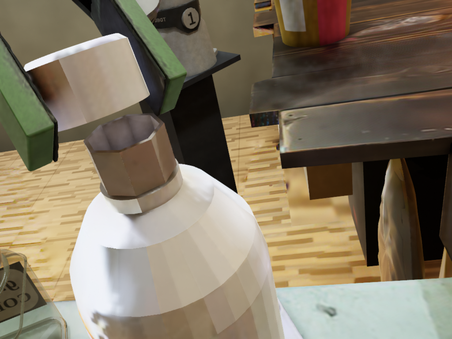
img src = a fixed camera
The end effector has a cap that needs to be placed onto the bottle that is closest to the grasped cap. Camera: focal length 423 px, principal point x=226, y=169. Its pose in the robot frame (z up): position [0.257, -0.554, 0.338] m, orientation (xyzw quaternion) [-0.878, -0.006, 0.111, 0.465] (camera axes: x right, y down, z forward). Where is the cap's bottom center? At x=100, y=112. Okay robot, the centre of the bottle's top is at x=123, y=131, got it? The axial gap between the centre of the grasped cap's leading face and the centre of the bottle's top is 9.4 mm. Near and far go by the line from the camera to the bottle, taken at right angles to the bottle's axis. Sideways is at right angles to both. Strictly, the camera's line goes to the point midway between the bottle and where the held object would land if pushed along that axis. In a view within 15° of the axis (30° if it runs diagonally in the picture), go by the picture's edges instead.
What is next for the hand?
Tilt the cap's top 2° to the right and 16° nearer to the camera, pivoting on its bottom. Move the cap 0.0045 m to the right and 0.0013 m further from the camera. Then slide it straight on.
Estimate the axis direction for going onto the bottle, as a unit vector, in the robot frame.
[0.00, 0.00, -1.00]
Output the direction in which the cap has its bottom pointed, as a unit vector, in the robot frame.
[0.16, -0.22, -0.96]
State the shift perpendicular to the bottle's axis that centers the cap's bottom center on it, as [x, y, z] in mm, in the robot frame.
[3.4, 3.2, 0.0]
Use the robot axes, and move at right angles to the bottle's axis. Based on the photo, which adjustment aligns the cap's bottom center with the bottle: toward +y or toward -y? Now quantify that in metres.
0.0032 m +y
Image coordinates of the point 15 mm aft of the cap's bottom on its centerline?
x=80, y=66
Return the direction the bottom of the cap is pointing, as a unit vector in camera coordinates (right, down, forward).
[0.32, 0.90, 0.31]
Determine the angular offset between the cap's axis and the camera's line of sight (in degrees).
85
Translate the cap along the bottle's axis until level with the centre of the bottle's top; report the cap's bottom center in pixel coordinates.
x=110, y=137
